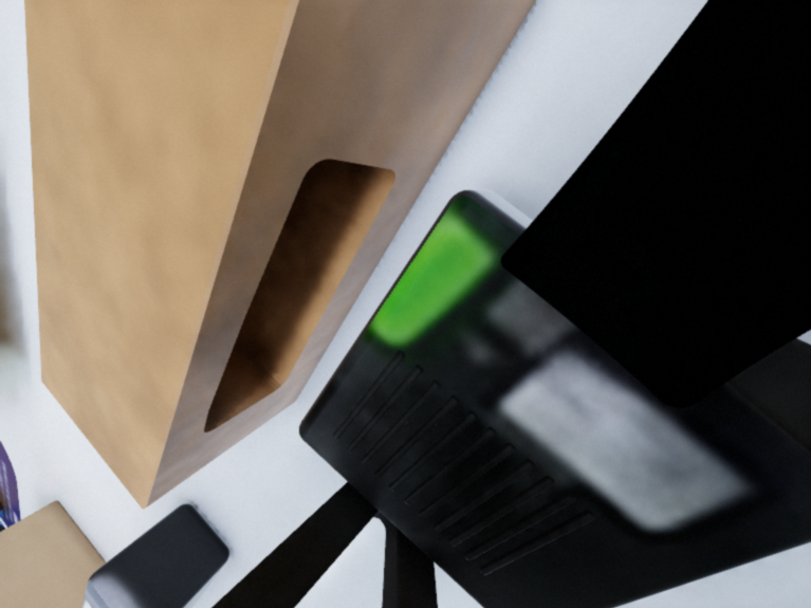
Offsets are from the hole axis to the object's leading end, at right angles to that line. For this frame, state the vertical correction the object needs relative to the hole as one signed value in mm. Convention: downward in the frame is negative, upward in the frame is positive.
-12.4 mm
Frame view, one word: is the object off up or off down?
up
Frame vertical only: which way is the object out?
Toward the top
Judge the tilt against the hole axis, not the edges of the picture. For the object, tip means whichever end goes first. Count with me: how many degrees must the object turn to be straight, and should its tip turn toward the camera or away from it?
3 degrees, away from the camera.
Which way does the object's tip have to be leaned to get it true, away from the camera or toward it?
Away
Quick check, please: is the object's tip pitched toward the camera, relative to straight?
Yes
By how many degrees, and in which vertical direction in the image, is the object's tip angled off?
2° down
